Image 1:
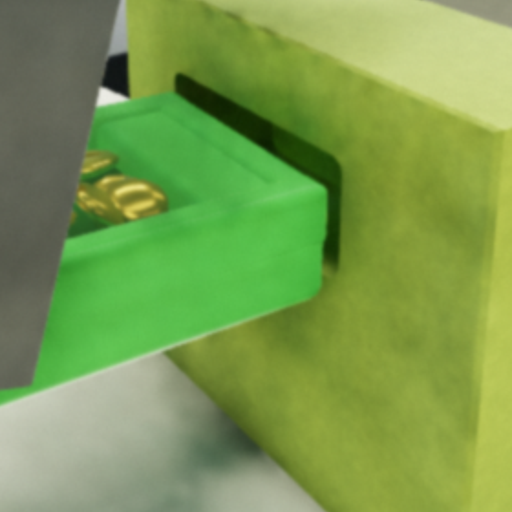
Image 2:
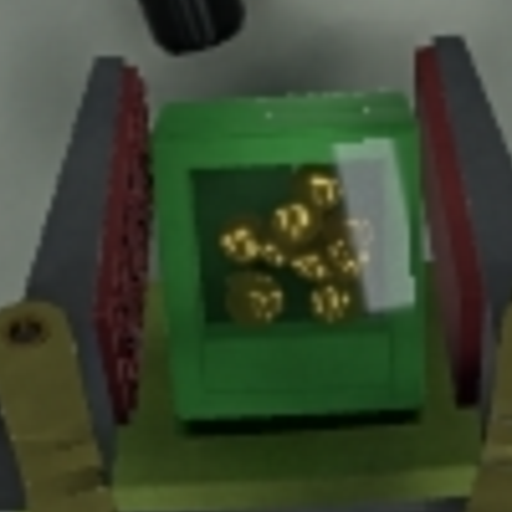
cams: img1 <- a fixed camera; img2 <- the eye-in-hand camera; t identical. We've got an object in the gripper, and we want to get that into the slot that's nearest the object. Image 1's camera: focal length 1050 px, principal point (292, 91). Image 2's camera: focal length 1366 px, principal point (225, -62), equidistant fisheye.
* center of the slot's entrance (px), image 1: (249, 167)
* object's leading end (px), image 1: (245, 183)
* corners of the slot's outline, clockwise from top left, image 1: (174, 69), (342, 160), (338, 285), (176, 173)
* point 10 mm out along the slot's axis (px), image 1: (190, 183)
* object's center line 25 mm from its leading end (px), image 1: (89, 225)
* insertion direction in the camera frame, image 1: [0.81, -0.19, 0.55]
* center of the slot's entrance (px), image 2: (301, 402)
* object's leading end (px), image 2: (299, 391)
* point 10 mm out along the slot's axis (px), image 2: (297, 354)
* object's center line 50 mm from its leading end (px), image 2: (285, 134)
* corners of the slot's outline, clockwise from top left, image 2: (179, 380), (421, 364), (431, 422), (173, 438)
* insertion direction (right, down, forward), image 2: [0.09, 0.96, 0.25]
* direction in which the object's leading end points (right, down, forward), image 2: [0.07, 0.96, 0.26]
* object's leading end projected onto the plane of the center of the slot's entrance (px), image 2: (299, 395)
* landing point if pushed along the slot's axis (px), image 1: (250, 182)
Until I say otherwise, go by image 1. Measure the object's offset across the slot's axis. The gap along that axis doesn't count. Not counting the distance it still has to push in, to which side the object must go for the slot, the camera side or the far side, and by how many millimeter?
To the camera side, 0.9 mm.
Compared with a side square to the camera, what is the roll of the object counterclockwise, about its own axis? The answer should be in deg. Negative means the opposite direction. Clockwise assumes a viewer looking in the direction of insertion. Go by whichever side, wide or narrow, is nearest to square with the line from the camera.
-30
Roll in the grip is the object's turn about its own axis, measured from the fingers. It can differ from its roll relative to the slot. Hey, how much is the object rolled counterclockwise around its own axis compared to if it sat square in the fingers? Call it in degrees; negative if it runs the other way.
-1
